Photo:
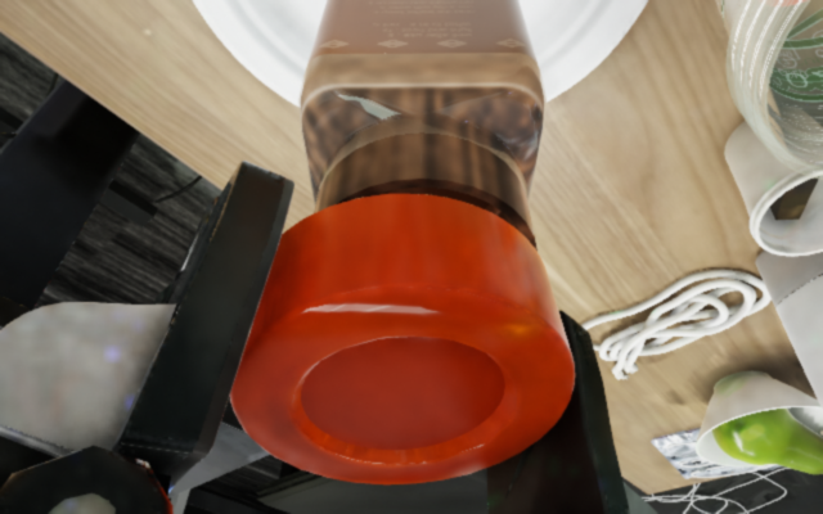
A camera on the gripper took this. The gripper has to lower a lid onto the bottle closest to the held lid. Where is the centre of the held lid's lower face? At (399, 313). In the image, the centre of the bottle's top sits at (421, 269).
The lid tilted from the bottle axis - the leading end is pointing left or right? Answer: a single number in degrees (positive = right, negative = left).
-4
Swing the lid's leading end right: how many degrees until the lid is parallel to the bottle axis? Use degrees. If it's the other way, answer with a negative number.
+4
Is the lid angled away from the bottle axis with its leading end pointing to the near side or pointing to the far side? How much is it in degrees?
5 degrees to the far side
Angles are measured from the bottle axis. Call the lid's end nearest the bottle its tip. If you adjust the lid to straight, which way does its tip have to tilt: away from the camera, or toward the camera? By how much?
Toward the camera, 5 degrees
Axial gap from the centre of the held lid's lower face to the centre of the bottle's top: 9.5 mm
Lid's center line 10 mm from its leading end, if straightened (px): (397, 372)
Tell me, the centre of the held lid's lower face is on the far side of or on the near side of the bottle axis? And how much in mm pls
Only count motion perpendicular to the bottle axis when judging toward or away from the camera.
0.5 mm to the near side
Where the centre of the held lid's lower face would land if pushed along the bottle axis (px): (402, 266)
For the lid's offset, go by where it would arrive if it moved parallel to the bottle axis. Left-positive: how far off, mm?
3.1 mm
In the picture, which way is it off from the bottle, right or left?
left
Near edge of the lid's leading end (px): (400, 191)
